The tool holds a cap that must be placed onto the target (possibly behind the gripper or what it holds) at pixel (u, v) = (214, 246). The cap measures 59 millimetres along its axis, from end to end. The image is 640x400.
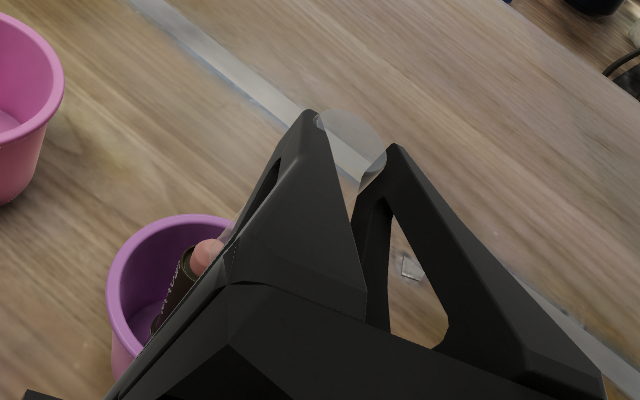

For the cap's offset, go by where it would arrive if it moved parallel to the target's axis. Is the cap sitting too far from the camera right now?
No
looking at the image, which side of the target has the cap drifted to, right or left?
right
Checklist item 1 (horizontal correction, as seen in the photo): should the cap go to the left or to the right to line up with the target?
Left
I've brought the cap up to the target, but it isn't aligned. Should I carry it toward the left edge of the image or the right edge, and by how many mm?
The left edge, 9.2 mm
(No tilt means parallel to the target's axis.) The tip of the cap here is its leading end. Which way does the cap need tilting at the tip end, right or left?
Right
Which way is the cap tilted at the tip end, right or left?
Left
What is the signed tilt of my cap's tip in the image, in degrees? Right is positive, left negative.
-9°
